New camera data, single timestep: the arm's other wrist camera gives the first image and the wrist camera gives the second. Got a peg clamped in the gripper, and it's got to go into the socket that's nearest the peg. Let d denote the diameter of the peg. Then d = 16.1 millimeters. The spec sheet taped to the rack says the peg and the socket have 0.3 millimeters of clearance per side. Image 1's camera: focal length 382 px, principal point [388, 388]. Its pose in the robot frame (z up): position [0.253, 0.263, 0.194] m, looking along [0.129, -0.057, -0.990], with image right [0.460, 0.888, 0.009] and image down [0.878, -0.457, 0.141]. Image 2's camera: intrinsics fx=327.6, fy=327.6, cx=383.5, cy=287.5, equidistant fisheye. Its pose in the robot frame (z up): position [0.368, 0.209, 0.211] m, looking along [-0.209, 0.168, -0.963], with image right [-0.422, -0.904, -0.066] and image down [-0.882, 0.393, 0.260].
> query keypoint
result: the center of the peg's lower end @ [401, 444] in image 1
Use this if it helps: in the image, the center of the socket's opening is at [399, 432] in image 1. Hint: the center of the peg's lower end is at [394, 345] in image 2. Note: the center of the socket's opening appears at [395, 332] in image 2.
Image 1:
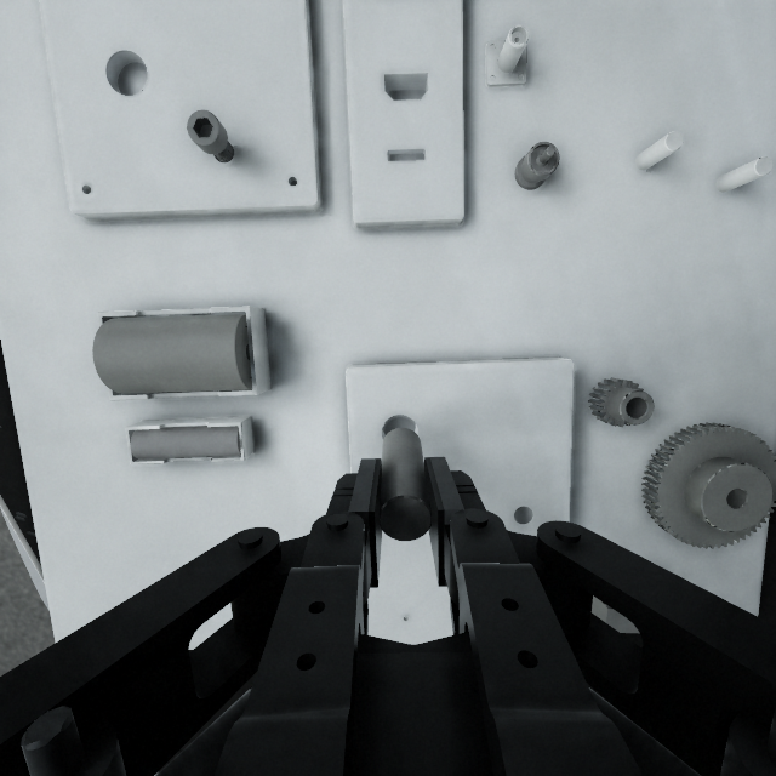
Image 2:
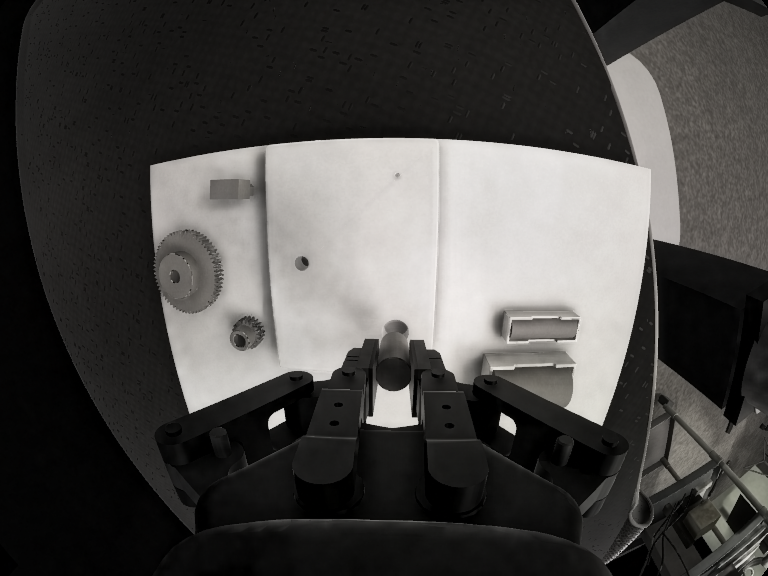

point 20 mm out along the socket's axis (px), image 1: [401, 445]
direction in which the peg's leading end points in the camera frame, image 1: [0.01, -0.31, 0.95]
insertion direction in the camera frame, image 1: [-0.01, -0.14, 0.99]
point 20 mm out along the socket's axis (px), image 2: [394, 345]
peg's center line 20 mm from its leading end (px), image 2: [393, 355]
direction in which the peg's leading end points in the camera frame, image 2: [0.04, -0.09, 0.99]
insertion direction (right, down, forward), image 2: [0.07, -0.26, 0.96]
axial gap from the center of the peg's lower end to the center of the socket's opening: 19.3 mm
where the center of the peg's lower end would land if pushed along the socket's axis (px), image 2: [395, 332]
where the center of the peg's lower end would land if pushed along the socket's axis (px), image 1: [399, 433]
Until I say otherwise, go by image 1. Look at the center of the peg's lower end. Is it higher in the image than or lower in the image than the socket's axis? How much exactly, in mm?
lower, 0.1 mm
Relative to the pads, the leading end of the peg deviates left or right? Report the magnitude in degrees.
0.0 degrees
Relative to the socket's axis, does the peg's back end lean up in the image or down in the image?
down
